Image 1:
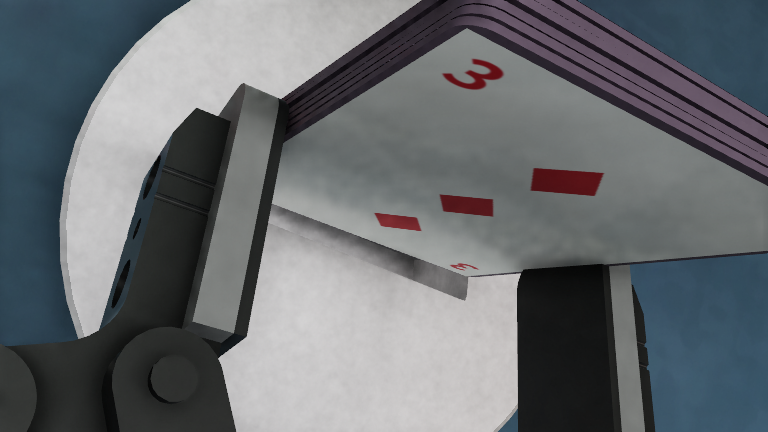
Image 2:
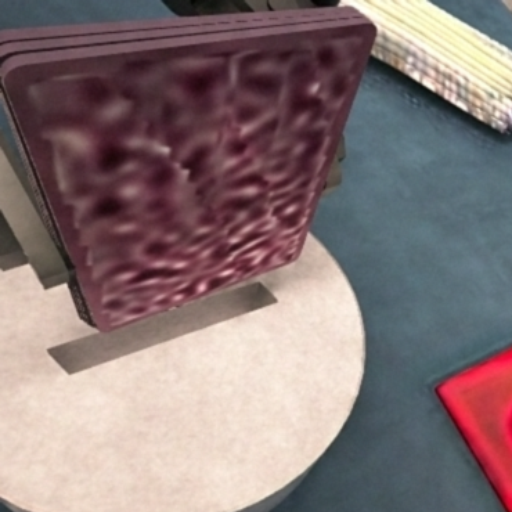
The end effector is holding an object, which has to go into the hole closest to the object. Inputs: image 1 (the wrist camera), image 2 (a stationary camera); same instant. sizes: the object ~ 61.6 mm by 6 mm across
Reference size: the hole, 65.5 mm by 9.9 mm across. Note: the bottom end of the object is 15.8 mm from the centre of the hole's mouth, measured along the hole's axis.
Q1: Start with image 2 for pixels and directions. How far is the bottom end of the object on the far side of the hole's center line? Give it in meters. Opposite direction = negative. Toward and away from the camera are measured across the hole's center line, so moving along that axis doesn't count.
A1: 0.003

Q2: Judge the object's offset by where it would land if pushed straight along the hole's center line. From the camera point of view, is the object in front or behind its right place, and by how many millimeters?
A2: Behind, 3 mm

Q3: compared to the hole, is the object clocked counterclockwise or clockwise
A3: counterclockwise

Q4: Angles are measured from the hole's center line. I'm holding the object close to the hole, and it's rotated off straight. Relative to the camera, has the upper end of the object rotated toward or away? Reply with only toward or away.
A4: toward

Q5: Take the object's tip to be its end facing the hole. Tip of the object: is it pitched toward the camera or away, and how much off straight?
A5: Away, 5°

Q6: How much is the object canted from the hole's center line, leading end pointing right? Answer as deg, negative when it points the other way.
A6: 0

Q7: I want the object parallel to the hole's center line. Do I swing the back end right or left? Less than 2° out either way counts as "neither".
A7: neither
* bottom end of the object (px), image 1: [349, 218]
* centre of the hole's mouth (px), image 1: [352, 233]
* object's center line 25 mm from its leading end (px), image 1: [407, 203]
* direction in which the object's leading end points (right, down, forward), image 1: [-0.45, 0.11, 0.89]
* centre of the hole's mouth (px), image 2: [174, 323]
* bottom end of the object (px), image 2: [198, 289]
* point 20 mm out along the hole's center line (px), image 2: [174, 289]
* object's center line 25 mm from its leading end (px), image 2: [201, 246]
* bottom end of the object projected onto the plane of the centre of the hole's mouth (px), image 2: [197, 315]
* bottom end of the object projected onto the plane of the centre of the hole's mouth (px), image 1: [325, 222]
